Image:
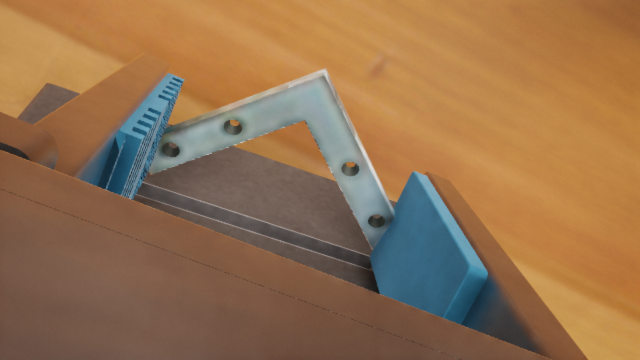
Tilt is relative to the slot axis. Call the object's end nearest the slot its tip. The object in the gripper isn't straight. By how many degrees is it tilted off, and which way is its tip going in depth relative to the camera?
5°, tip away from the camera
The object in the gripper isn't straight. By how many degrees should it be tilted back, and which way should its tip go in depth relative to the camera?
5°, tip toward the camera
